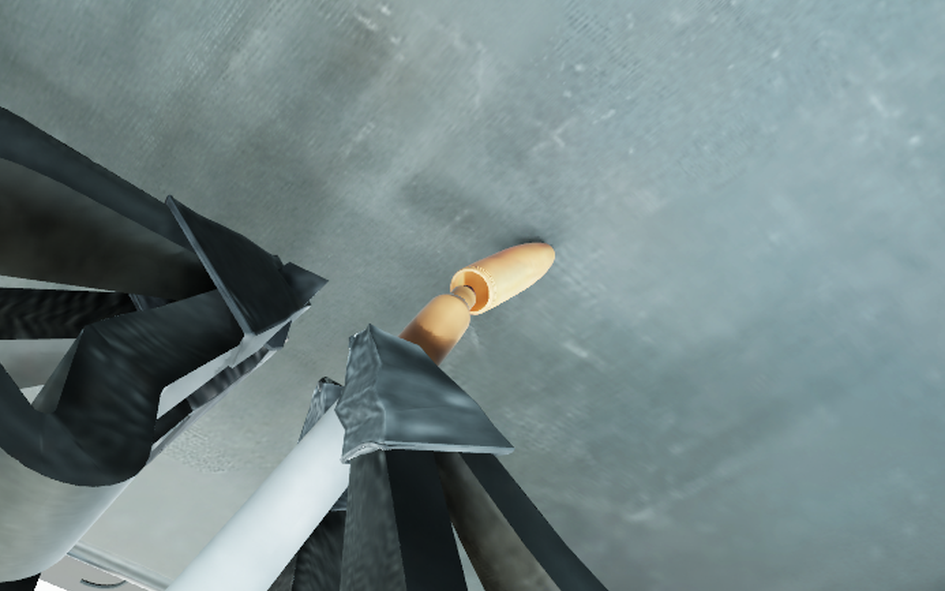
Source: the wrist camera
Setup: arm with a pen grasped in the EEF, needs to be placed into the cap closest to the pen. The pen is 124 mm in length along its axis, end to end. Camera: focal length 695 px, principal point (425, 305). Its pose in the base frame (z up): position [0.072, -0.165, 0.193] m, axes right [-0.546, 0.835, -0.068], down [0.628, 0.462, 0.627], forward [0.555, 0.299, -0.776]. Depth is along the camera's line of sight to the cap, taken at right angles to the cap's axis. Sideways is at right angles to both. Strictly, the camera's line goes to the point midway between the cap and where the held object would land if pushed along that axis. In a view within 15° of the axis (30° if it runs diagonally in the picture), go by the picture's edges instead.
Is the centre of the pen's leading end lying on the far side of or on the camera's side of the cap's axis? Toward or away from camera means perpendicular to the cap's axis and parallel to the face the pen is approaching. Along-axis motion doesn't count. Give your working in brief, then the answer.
Leading end at (471, 288), cap at (470, 291)
Gap along the axis ≈ 7.9 mm
Pushed straight in, it lands at (485, 281)
Its miss has a component of 17.7 px towards the camera
Scale that way ≈ 3.23 px/mm
Offset = 17.7 / 3.23 = 5.5 mm
=> Camera's side

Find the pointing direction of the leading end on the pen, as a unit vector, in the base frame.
[-0.10, 0.37, -0.92]

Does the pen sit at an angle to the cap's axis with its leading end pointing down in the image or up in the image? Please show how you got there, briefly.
Leading end at (471, 288)
50 mm back along its center line: (375, 401)
If it were straight, that would be at (349, 348)
The difference has a component of 60.1 px down in the image
At about 5.08 px/mm, that's 60.1 / 5.08 = 11.8 mm
Its back end leans asin(11.8 / 50) = 14° that way, so its leading end points up in the image
=> Up

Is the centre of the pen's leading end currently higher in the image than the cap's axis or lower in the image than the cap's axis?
Higher

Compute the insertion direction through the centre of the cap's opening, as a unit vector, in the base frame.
[0.00, 0.57, -0.82]
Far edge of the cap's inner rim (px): (454, 299)
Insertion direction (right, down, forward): [0.53, -0.25, 0.81]
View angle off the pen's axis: 36 degrees
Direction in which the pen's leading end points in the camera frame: [0.43, -0.47, 0.77]
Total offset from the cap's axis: 5.5 mm
